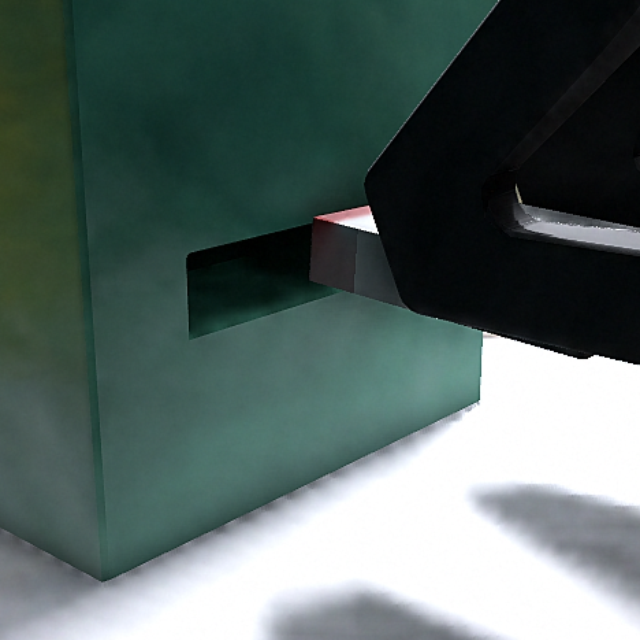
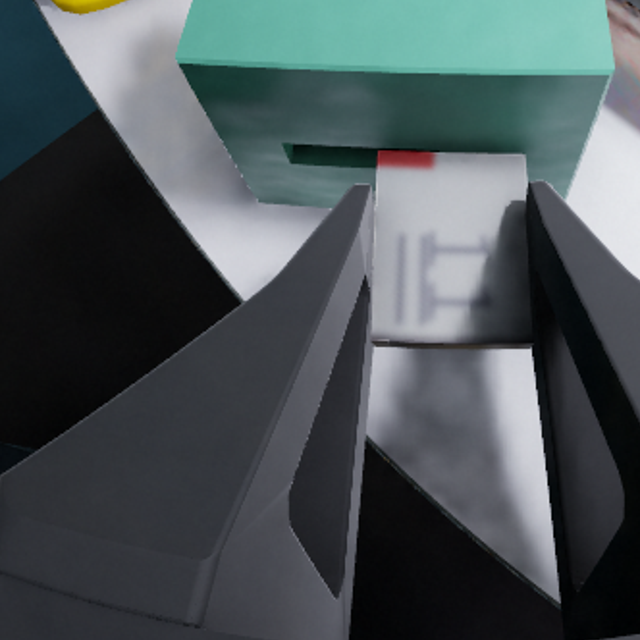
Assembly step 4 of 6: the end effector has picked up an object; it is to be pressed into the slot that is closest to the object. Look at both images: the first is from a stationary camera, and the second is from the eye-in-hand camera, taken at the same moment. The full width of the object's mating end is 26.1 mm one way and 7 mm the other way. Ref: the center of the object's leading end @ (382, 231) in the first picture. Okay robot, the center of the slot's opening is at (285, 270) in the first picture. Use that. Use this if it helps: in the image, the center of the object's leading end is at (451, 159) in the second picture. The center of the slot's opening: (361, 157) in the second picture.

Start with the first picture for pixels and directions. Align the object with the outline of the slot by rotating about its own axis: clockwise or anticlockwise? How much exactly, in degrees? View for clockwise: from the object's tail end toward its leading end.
Anticlockwise, 1°
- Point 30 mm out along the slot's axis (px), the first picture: (532, 326)
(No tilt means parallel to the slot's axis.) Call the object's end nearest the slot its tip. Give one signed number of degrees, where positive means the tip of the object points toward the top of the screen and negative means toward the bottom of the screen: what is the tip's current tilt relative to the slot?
3
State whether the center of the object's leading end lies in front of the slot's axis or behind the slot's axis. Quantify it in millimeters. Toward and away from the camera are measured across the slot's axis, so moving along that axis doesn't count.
Behind, 14.7 mm
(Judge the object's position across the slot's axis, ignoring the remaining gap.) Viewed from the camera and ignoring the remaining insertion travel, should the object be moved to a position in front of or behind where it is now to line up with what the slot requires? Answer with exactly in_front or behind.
in_front
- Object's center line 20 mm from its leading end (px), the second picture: (448, 270)
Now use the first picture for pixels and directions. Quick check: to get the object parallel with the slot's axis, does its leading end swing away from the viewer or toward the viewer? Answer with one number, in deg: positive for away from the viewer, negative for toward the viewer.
1
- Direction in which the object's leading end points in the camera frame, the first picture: [-0.75, -0.26, 0.61]
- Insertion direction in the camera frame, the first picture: [-0.75, -0.21, 0.63]
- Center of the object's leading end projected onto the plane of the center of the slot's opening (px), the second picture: (451, 157)
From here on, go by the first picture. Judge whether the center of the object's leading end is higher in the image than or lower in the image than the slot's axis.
Higher
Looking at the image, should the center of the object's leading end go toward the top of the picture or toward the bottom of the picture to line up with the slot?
Down
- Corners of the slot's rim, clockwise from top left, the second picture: (281, 142), (439, 149), (440, 170), (290, 164)
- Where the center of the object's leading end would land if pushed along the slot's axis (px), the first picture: (379, 230)
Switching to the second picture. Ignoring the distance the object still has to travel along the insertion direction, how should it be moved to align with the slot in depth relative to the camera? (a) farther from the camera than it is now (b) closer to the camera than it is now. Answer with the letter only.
a
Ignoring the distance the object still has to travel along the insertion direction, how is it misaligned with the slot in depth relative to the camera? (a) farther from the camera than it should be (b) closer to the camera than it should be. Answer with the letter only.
b
